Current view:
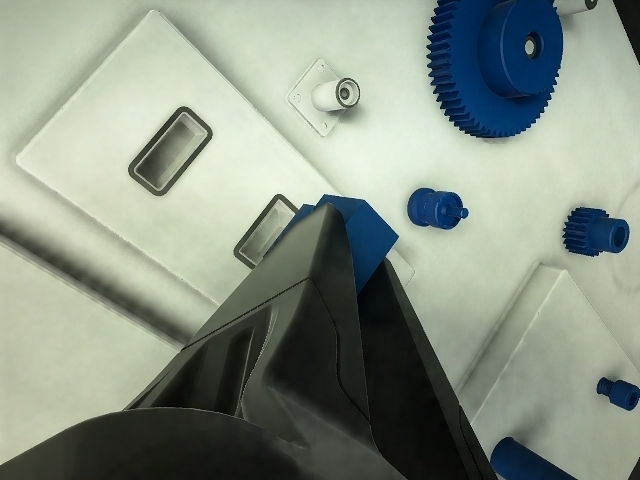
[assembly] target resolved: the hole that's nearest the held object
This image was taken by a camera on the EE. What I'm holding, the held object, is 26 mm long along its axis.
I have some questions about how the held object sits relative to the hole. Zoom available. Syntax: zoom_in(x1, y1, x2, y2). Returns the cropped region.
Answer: zoom_in(180, 130, 380, 330)
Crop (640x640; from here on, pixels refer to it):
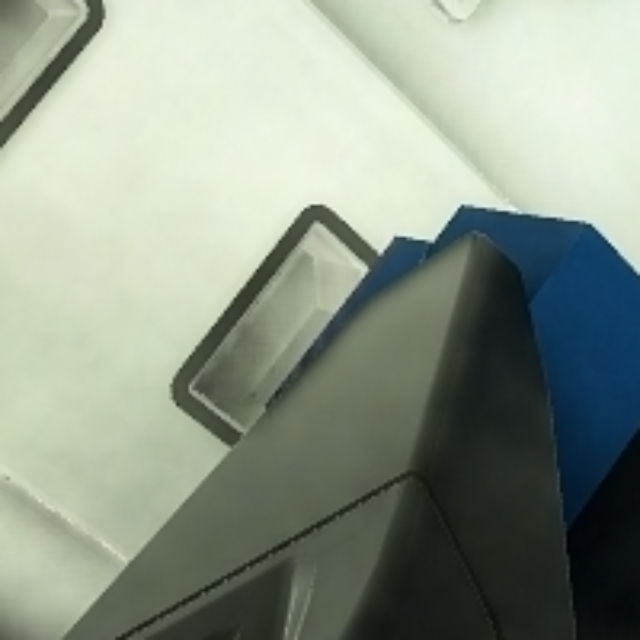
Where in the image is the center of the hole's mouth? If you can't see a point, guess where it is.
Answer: (295, 339)
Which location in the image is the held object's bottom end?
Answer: (366, 351)
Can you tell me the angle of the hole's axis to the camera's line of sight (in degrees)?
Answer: 25
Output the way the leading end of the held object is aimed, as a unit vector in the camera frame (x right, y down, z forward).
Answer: [-0.49, -0.15, 0.86]
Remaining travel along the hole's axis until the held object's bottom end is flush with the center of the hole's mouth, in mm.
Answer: 24.6 mm
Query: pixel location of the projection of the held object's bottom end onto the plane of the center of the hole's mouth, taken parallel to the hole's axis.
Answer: (246, 307)
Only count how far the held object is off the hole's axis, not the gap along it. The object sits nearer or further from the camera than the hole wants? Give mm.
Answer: Nearer, 5.7 mm.
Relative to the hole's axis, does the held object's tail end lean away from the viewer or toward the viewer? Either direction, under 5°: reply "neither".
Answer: neither
